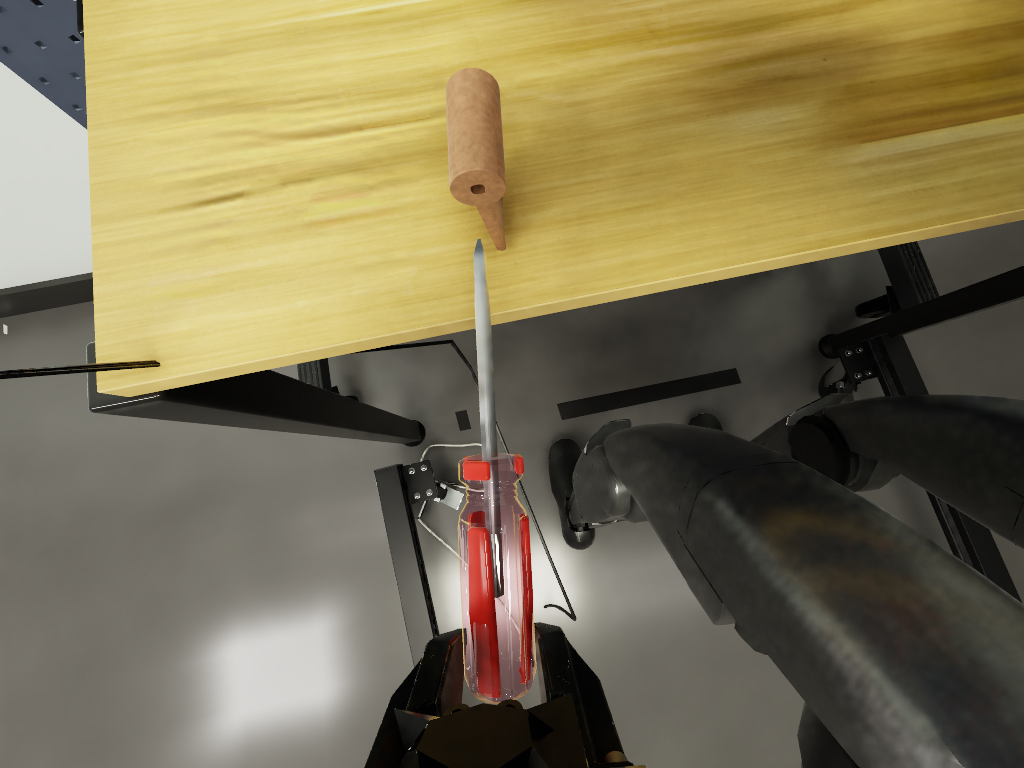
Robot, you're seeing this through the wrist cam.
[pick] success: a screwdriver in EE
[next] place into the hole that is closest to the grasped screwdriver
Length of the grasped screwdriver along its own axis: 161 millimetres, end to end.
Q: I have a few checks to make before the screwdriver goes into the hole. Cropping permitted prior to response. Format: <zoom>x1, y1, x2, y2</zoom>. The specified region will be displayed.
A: <zoom>360, 120, 550, 310</zoom>
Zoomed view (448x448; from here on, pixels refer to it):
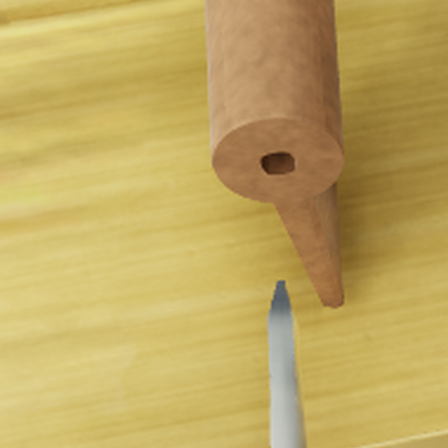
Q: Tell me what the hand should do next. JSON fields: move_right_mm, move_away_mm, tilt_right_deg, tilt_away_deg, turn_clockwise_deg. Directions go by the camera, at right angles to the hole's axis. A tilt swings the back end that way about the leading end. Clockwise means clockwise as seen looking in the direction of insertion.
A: {"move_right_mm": 0.6, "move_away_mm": -0.1, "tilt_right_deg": 0, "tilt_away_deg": -7, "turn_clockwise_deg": 0}
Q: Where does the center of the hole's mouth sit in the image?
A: (278, 163)
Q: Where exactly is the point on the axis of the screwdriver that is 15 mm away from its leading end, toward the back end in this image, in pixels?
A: (285, 375)
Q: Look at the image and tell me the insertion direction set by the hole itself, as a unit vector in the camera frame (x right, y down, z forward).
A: [-0.06, -0.98, 0.17]
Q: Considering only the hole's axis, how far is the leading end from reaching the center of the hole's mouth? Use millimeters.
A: 20.6 mm
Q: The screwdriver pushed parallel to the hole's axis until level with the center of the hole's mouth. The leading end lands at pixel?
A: (274, 164)
